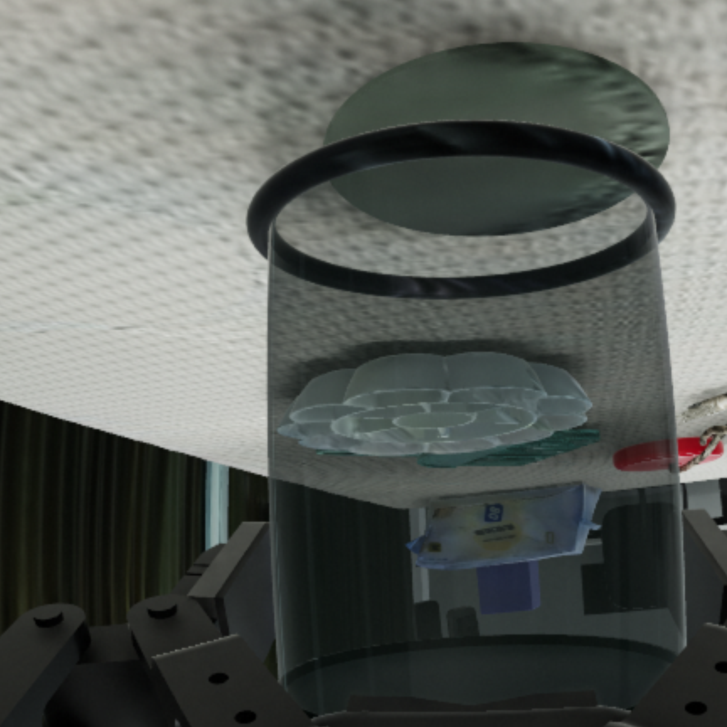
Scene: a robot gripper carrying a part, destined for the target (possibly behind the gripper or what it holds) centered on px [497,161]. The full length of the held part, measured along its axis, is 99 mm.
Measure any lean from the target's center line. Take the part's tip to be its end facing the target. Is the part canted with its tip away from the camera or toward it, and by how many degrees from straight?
Tip toward the camera, 4.8°
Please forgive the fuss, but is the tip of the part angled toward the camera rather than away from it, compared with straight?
Yes
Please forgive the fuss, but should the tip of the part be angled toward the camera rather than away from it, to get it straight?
No
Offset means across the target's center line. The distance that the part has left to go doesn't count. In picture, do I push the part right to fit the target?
Yes
